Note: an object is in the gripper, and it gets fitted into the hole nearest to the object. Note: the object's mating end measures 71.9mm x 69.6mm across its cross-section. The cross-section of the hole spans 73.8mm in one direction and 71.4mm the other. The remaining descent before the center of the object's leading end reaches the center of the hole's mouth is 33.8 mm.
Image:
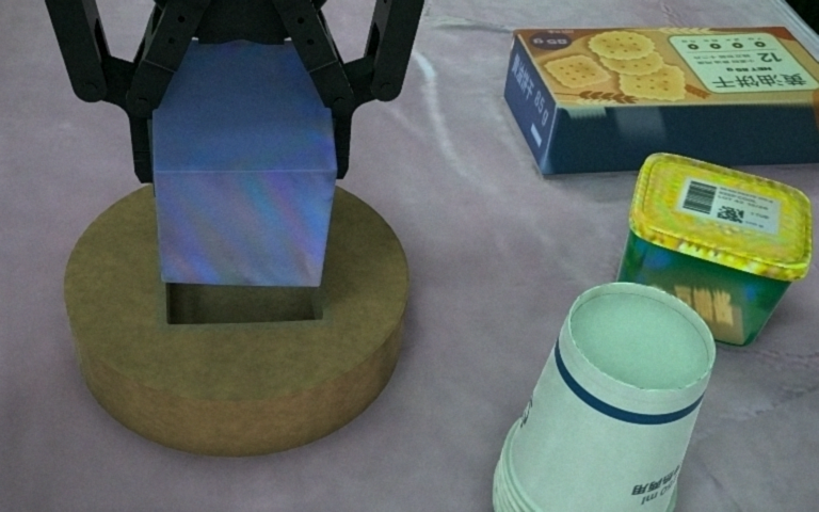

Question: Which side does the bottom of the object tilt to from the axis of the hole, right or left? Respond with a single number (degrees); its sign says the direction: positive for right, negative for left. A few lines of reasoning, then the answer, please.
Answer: Bottom at (241, 218)
50 mm back along its center line: (240, 147)
If it were straight, that would be at (238, 126)
The difference has a component of 1.7 px right
At about 2.48 px/mm, that's 1.7 / 2.48 = 0.7 mm
Its back end leans asin(0.7 / 50) = 1° that way, so its bottom points left
Final answer: -1
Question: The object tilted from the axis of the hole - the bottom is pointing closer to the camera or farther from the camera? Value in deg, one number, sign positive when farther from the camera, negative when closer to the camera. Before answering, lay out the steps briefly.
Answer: If it were straight, the object would be seen about 50° from end-on
It's seen about 35° from end-on
Its back end leans 50 - 35 = 15° closer to the camera, so its bottom points farther from the camera
Final answer: 15
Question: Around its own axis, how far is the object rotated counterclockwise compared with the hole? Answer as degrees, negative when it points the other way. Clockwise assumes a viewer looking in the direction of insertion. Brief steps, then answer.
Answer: Across its bottom, its midline runs from (162, 217) to (318, 219)
Matched to the hole, that would run from (161, 220) to (317, 216)
So it's rolled about 3° clockwise
Final answer: -3
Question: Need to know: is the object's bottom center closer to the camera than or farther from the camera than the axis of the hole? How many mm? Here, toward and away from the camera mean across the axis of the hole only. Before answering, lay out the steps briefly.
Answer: Bottom at (241, 218), hole at (241, 267)
Gap along the axis ≈ 33.8 mm
Pushed straight in, it lands at (242, 273)
Its miss has a component of 5.7 px closer to the camera
Scale that way ≈ 1.45 px/mm
Offset = 5.7 / 1.45 = 3.9 mm
Final answer: Closer, 3.9 mm
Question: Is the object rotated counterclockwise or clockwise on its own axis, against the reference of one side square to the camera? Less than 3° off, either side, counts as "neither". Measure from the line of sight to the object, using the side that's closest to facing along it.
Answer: neither
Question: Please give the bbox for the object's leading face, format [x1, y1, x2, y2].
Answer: [157, 153, 320, 287]
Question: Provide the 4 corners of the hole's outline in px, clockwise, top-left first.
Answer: (166, 219), (309, 215), (323, 319), (162, 327)
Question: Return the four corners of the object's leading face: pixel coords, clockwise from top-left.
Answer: (166, 153), (315, 157), (320, 287), (157, 287)
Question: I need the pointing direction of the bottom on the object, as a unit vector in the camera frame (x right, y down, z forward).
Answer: [-0.15, 0.54, 0.83]
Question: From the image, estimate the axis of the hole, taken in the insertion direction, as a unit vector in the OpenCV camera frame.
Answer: [-0.10, 0.74, 0.67]
